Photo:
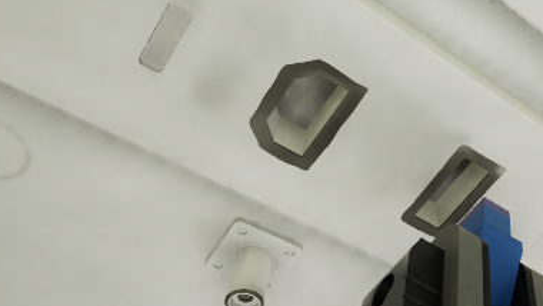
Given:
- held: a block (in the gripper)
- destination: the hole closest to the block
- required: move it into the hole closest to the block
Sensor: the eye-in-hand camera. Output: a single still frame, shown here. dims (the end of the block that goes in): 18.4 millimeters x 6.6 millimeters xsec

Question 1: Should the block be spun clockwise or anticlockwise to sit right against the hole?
clockwise
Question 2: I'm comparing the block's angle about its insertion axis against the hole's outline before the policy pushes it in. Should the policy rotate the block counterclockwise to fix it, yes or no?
No.
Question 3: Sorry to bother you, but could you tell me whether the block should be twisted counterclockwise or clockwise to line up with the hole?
Clockwise
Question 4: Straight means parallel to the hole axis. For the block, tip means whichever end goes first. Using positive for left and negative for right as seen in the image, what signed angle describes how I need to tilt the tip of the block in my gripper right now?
8°
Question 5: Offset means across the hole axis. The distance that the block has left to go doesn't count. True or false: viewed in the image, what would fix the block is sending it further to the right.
False
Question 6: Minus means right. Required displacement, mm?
2 mm
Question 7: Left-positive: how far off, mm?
-2 mm
